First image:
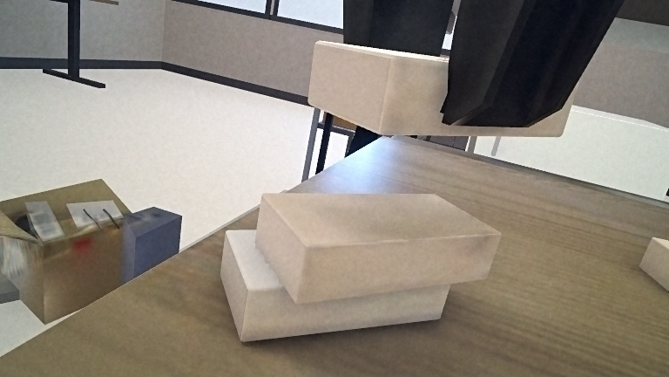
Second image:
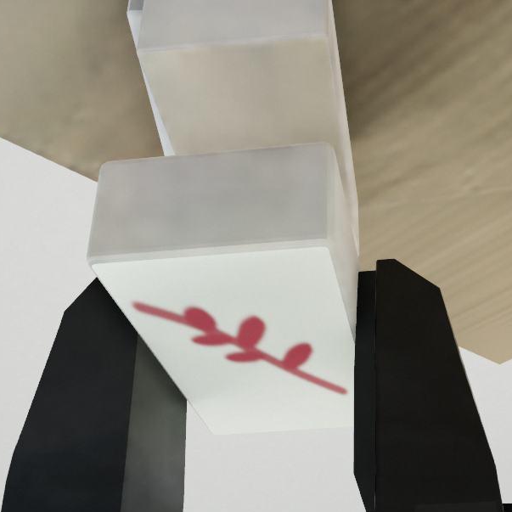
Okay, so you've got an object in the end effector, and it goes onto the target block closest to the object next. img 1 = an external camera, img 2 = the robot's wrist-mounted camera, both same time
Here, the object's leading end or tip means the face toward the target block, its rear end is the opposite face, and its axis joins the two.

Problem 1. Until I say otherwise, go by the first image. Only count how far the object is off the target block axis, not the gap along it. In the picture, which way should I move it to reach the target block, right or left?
left

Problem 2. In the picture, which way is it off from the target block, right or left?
right

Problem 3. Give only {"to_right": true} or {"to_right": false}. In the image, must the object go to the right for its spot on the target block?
{"to_right": false}

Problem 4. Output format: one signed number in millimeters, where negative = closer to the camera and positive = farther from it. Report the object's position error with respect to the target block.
3.6

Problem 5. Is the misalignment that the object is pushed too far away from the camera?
Yes

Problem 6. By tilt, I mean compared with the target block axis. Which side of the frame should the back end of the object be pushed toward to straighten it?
Right

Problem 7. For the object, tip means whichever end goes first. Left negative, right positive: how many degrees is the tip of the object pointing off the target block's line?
3°

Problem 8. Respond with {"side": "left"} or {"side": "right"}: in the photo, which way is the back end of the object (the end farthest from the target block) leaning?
{"side": "left"}
